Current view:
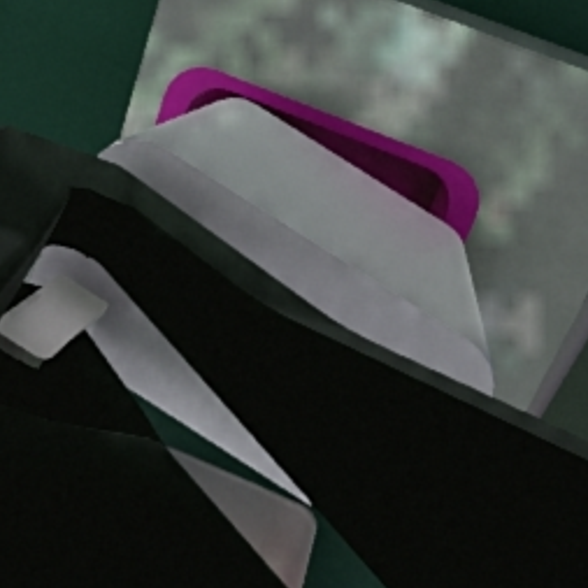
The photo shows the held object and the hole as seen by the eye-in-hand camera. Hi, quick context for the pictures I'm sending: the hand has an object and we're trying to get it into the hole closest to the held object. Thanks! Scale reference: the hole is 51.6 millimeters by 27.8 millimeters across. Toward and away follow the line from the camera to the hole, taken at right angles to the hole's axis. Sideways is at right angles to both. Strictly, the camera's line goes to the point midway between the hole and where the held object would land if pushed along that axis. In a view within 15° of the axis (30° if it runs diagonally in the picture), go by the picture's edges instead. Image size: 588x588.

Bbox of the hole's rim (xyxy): [155, 77, 461, 312]
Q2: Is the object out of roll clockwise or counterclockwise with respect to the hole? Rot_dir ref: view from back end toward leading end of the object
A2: Clockwise
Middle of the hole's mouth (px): (301, 196)
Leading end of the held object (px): (308, 229)
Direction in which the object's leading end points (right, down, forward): [0.16, -0.20, 0.97]
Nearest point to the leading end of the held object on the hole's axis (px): (287, 218)
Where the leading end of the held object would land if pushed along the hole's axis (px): (320, 206)
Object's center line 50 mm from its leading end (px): (254, 337)
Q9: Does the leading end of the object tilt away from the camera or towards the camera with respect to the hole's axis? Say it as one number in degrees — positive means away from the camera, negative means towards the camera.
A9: 5
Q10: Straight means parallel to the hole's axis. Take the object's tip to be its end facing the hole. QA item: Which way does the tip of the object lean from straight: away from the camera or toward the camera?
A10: The tip leans 5° away from the camera.
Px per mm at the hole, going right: 5.4
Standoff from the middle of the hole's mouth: 0.014 m
